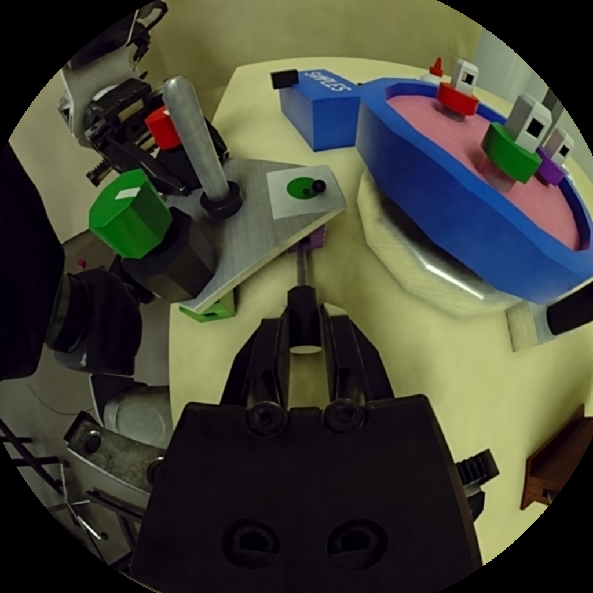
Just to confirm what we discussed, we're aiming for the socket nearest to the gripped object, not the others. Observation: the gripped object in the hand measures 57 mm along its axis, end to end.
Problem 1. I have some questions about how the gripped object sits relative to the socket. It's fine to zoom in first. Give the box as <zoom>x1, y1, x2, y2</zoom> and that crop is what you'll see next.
<zoom>250, 200, 350, 300</zoom>
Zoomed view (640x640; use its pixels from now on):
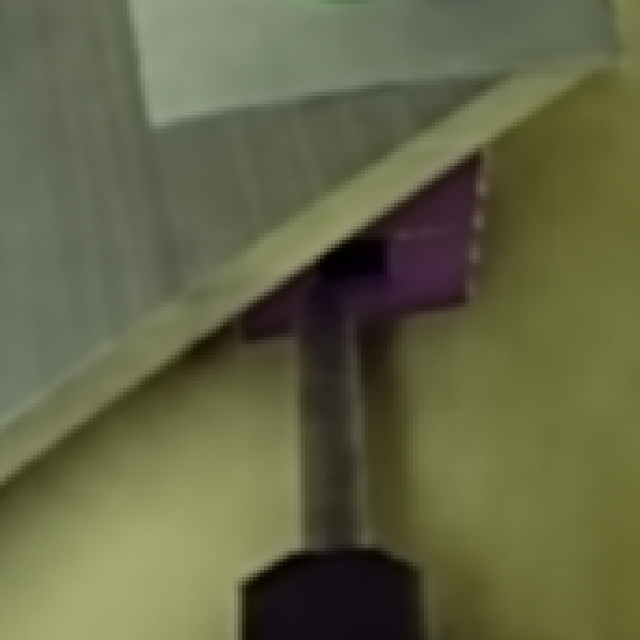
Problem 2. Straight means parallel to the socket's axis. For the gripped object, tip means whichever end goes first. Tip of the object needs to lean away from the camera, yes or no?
No
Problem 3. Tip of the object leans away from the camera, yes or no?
Yes
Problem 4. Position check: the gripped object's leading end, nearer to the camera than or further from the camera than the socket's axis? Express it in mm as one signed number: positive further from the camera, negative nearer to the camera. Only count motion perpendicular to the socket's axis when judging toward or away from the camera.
-3
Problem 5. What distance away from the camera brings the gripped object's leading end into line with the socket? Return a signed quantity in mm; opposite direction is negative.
3
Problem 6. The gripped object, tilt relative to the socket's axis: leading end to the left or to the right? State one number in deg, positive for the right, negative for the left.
7
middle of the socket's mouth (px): [354, 264]
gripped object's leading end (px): [321, 287]
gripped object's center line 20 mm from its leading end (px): [331, 485]
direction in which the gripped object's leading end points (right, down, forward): [-0.03, -0.89, 0.45]
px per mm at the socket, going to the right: 11.4
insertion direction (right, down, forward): [-0.17, -0.92, 0.35]
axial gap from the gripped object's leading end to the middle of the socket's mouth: 4 mm
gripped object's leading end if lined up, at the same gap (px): [362, 300]
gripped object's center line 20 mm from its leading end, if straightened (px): [367, 495]
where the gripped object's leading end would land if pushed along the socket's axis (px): [313, 250]
